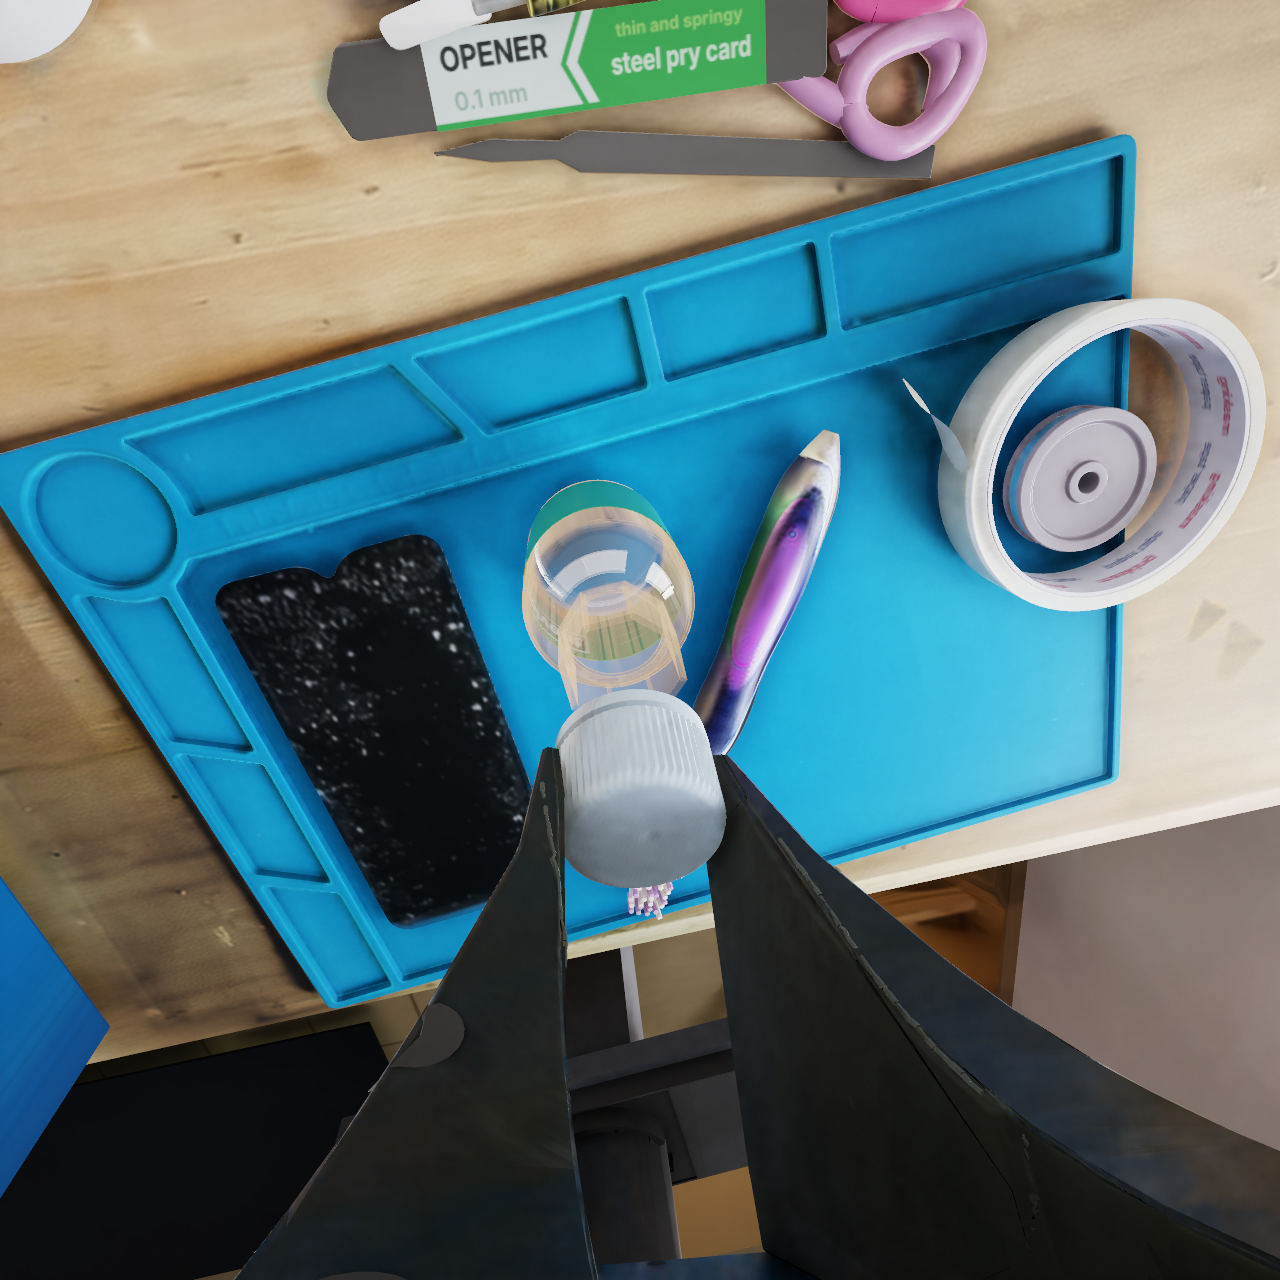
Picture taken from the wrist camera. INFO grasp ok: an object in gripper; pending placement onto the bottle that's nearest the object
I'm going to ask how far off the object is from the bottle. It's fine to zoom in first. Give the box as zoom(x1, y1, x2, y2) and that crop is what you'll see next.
zoom(440, 500, 830, 890)
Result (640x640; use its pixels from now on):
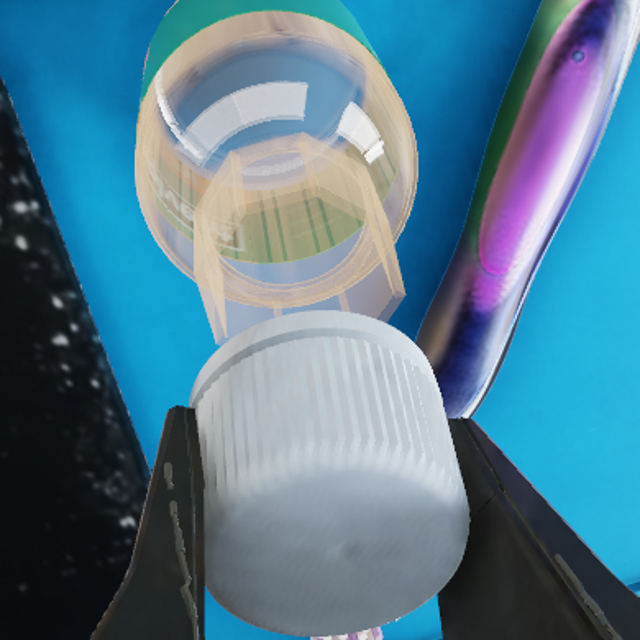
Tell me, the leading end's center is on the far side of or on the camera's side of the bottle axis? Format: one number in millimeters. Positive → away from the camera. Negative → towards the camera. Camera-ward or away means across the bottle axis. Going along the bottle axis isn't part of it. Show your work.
Leading end at [313, 408], bottle at [301, 284]
Gap along the axis ≈ 4.0 mm
Pushed straight on, it lands at [310, 391]
Its miss has a component of 106.7 px away from the camera
Scale that way ≈ 6.88 px/mm
Offset = 106.7 / 6.88 = 15.5 mm
Answer: 15.5
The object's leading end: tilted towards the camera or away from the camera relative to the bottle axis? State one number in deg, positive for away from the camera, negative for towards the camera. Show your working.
If it were straight, the object would be seen about 33° from end-on
It's seen about 44° from end-on
Its back end leans 44 - 33 = 11° away from the camera, so its leading end points towards the camera
Answer: -11
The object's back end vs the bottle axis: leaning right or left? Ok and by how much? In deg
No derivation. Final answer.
left, 2°
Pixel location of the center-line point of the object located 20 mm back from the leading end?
[331, 530]
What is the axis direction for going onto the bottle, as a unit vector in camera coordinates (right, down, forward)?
[-0.11, -0.39, 0.91]
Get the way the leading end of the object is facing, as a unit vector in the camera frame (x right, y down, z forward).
[-0.11, -0.56, 0.82]
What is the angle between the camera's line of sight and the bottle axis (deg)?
27°
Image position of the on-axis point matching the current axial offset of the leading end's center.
[304, 299]
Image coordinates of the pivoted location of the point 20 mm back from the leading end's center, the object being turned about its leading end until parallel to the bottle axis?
[331, 504]
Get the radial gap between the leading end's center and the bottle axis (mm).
15.6 mm
